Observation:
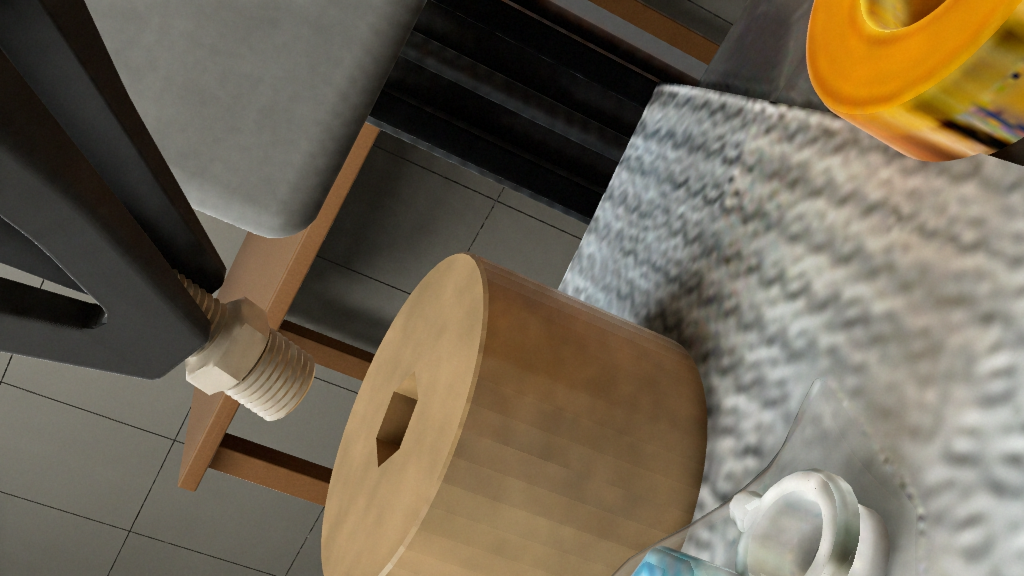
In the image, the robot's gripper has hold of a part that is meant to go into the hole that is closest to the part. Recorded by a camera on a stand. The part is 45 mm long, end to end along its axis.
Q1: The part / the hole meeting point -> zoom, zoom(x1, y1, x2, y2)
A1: zoom(160, 236, 500, 576)
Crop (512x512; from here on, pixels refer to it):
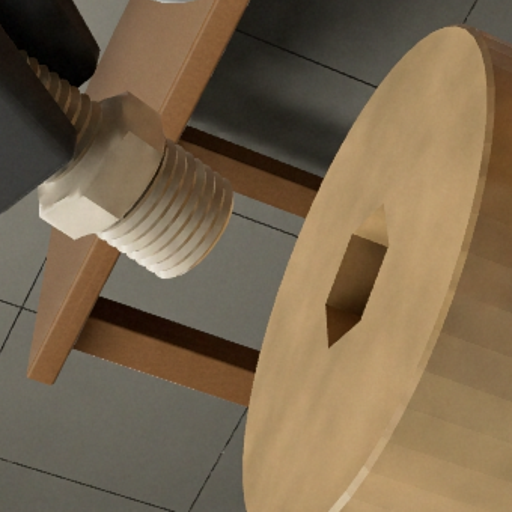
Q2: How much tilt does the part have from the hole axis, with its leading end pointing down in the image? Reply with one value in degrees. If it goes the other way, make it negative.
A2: 13
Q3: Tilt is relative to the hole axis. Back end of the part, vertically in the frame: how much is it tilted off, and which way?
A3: 13°, up
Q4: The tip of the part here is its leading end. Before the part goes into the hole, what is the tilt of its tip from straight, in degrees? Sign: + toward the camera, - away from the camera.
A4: -14°
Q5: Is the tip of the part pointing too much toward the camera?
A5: No
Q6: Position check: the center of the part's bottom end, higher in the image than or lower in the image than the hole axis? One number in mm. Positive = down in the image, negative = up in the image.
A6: 1.4
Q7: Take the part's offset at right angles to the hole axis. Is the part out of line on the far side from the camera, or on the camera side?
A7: On the far side from the camera, 6.1 mm.
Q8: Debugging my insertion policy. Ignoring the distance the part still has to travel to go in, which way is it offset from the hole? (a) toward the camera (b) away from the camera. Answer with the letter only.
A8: b
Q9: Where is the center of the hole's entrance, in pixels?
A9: [356, 275]
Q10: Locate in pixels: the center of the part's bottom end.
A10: [197, 230]
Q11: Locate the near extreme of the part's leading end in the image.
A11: [219, 242]
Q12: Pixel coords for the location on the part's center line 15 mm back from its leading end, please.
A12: [94, 160]
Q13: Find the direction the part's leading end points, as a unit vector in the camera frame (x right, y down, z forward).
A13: [0.66, 0.56, 0.50]
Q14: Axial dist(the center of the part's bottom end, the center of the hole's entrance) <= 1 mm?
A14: No
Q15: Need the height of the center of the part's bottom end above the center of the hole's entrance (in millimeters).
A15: 17.8 mm
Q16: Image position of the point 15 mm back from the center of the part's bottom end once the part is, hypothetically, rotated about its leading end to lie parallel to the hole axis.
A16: [71, 184]
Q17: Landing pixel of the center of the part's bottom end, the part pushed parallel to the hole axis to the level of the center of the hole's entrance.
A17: [337, 281]
